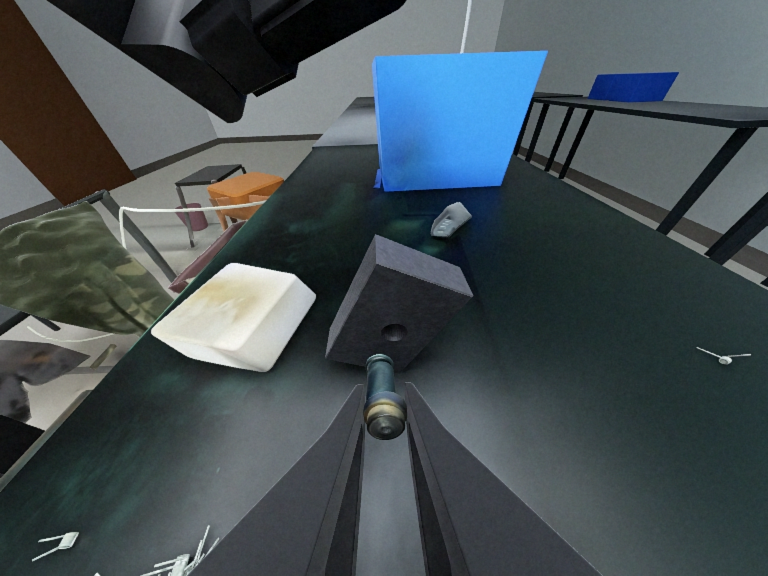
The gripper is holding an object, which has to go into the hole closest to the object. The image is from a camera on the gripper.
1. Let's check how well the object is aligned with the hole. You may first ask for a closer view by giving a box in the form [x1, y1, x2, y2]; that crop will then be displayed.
[290, 270, 500, 480]
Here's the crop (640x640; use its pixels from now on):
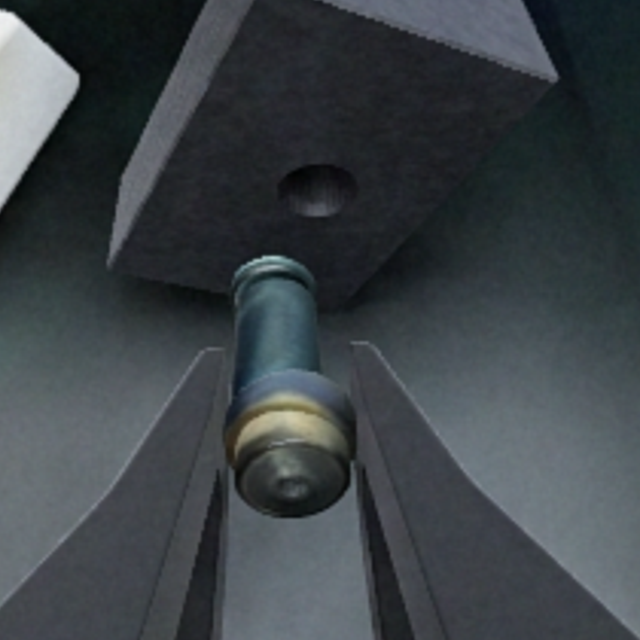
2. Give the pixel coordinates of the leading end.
(273, 288)
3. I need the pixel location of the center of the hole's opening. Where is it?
(318, 191)
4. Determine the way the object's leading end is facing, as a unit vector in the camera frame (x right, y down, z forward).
[-0.04, -0.42, 0.91]
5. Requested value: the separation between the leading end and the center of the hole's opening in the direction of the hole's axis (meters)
0.0222
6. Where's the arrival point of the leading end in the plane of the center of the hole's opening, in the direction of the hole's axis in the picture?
(269, 183)
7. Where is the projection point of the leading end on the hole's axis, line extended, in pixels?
(328, 295)
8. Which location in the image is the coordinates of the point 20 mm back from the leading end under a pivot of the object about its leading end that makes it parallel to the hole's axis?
(277, 410)
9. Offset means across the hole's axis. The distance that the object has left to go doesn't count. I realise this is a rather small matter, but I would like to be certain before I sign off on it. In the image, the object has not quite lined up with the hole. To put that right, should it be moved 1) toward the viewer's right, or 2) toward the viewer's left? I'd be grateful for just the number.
1
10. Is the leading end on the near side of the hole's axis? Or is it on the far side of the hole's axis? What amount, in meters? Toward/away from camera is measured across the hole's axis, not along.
0.0033 m to the near side
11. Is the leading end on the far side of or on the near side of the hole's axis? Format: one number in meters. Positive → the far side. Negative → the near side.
-0.0033
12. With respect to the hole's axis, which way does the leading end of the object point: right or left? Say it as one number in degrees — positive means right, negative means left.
0
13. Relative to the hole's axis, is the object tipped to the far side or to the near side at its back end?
near side
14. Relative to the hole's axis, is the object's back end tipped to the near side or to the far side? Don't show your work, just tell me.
near side
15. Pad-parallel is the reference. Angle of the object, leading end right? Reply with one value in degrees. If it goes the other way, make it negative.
-1
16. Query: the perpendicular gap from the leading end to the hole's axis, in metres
0.0098
